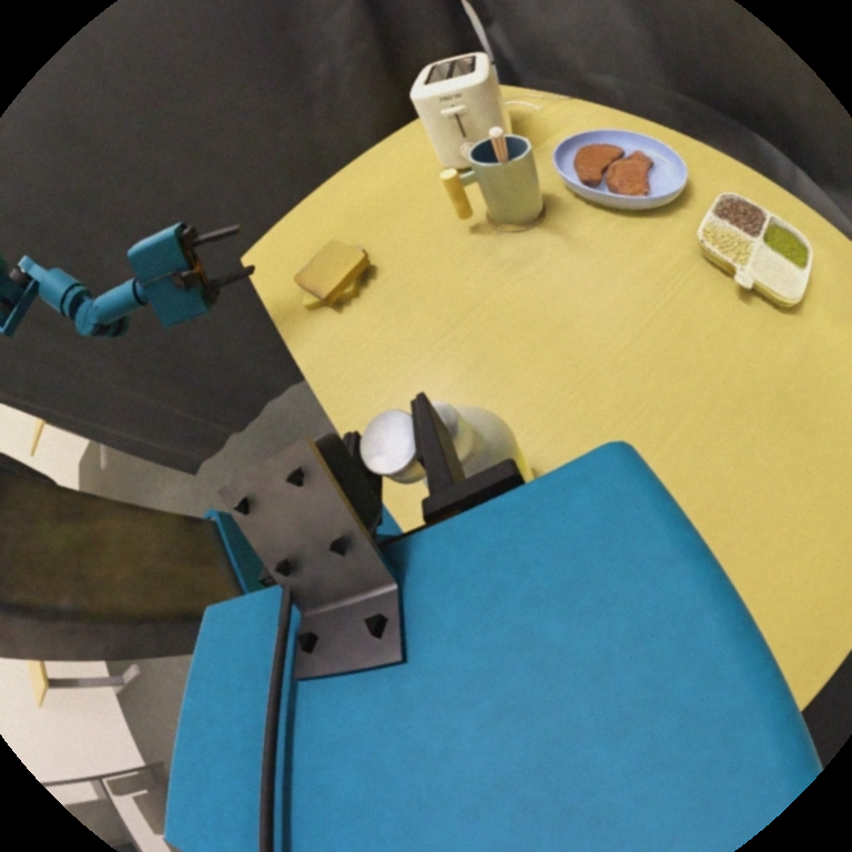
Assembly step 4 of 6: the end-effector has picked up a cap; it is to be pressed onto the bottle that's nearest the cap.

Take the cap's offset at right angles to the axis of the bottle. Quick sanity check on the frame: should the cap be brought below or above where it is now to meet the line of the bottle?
Above
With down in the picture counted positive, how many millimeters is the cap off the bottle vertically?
14 mm
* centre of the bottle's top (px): x=434, y=427
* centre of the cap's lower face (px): x=410, y=454
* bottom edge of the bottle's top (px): x=434, y=454
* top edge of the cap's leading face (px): x=410, y=425
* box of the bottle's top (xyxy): [408, 400, 461, 454]
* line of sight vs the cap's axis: 29°
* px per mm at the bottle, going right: 2.0
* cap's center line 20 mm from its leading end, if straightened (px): x=390, y=443
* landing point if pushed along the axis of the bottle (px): x=413, y=456
